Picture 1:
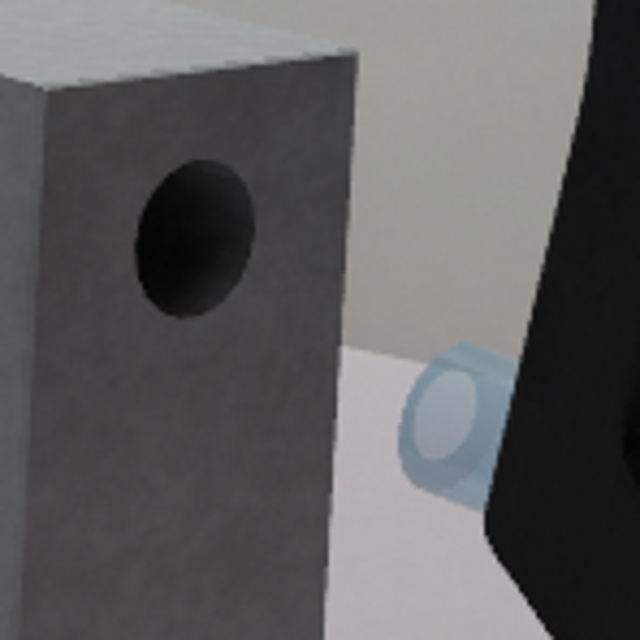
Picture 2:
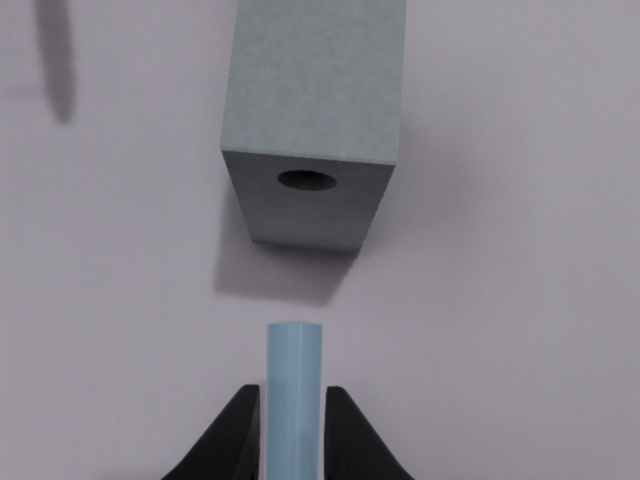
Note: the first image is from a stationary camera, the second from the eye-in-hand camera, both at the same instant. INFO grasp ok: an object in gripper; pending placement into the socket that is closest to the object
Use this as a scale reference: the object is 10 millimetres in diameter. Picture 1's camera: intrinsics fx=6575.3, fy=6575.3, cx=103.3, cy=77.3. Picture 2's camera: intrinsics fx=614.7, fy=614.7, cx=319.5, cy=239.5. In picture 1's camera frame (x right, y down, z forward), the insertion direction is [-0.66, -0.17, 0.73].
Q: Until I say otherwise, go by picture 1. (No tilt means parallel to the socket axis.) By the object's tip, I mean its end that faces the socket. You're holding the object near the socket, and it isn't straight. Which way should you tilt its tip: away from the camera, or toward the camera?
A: away

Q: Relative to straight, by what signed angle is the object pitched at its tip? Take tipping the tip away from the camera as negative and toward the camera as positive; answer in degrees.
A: +6°

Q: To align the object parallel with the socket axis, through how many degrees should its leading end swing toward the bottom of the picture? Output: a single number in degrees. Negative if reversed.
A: 4

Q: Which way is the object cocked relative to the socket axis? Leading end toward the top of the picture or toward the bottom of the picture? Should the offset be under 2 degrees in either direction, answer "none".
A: up

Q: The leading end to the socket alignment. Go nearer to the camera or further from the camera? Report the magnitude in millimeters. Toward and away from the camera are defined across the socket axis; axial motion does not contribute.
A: nearer, 2 mm

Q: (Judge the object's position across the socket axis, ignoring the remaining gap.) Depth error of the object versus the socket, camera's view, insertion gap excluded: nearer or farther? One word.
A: farther
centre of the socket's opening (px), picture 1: [195, 238]
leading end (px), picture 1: [445, 415]
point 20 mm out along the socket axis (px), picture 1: [408, 298]
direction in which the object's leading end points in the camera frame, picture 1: [-0.71, -0.26, 0.66]
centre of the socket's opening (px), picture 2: [307, 181]
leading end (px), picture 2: [294, 321]
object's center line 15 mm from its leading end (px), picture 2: [293, 408]
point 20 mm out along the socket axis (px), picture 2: [296, 293]
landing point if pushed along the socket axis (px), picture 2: [306, 192]
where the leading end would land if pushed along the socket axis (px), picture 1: [189, 339]
